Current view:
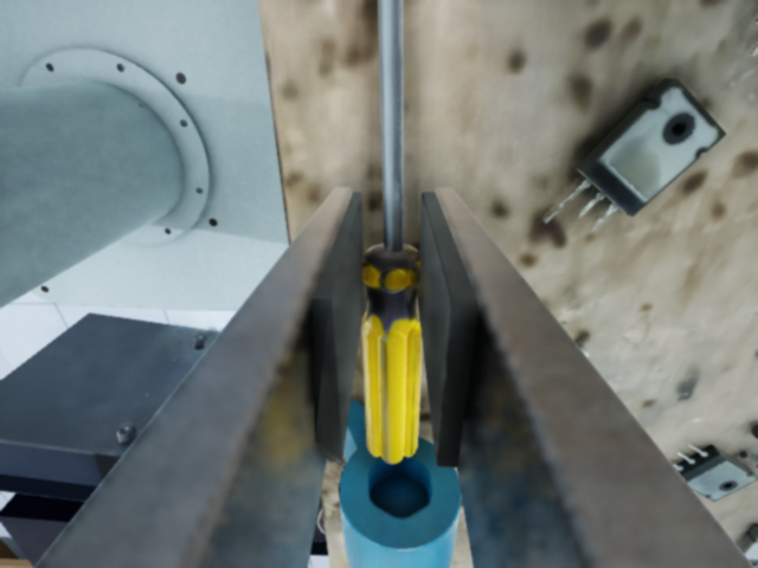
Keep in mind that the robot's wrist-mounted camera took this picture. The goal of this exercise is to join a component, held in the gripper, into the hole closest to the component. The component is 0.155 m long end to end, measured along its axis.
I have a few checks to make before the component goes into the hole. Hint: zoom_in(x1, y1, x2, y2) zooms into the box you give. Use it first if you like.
zoom_in(280, 248, 600, 568)
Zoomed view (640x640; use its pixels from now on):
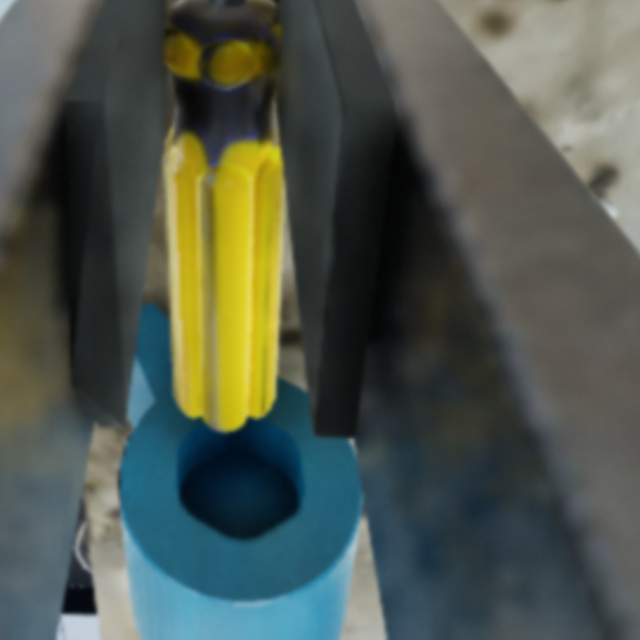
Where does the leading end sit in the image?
[224, 393]
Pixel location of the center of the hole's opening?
[239, 470]
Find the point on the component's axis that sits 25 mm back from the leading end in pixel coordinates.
[223, 275]
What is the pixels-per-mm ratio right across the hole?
6.5
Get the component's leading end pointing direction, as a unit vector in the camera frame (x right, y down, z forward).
[0.02, 0.89, 0.46]
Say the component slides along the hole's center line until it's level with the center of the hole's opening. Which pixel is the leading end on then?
[224, 407]
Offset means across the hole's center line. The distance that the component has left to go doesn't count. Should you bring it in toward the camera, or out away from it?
In toward the camera
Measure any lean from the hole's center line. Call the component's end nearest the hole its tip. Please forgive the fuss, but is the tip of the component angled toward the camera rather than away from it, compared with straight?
Yes
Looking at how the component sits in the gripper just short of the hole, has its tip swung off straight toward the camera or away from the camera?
Its tip has swung 3° toward the camera.
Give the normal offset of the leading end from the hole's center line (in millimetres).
11
